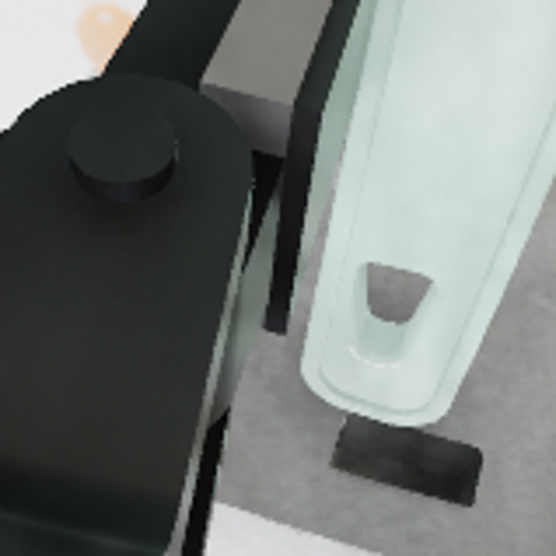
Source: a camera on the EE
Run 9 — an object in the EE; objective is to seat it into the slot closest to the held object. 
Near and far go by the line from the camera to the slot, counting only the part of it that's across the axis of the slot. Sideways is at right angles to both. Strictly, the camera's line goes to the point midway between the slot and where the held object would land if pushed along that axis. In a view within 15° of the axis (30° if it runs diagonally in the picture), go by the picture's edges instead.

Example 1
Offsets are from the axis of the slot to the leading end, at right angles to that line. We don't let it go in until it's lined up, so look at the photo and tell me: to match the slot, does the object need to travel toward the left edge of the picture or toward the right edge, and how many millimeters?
Toward the right edge, 8.2 mm
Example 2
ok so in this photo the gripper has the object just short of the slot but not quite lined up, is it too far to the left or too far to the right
too far to the left
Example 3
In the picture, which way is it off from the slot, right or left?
left
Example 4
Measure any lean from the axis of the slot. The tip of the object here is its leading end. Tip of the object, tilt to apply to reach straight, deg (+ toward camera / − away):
-4°
